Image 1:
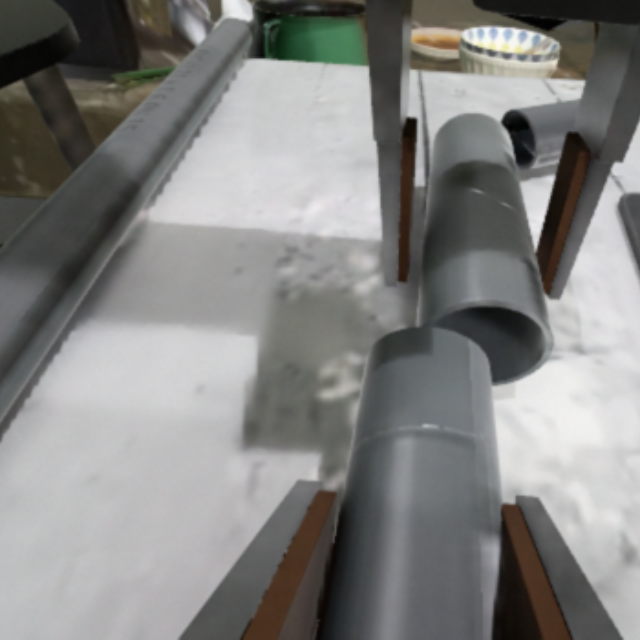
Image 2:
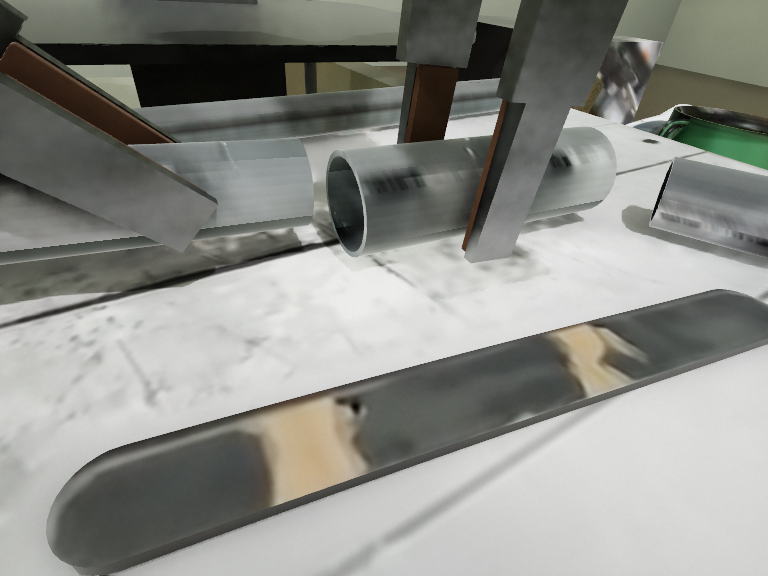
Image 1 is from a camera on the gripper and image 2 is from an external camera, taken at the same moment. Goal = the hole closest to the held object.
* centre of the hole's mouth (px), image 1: [483, 346]
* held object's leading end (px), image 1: [427, 369]
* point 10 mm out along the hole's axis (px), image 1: [485, 382]
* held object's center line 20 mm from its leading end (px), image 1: [421, 458]
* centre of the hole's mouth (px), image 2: [345, 205]
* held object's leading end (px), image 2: [300, 183]
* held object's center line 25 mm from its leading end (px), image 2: [217, 189]
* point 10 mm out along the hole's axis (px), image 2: [315, 210]
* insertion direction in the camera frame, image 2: [0.89, -0.24, 0.39]
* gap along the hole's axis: 9.9 mm
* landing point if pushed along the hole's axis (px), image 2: [330, 178]
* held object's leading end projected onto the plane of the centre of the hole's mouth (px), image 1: [429, 333]
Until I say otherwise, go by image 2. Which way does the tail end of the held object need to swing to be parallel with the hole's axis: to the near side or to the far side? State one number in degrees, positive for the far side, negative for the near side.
0.7
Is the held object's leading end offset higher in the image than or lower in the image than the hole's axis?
higher
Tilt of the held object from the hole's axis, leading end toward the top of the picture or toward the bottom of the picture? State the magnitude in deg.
3.5° down
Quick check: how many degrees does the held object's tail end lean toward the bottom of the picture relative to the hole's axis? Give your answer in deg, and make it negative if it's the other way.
-3.5
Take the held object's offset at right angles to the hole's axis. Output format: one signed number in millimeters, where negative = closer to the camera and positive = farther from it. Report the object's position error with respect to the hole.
10.3
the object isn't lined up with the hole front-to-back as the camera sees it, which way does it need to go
forward, toward the camera
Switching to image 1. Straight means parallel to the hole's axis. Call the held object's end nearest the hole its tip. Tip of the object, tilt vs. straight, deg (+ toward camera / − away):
-3.5°
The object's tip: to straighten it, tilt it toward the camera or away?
Toward, by 3.5°.
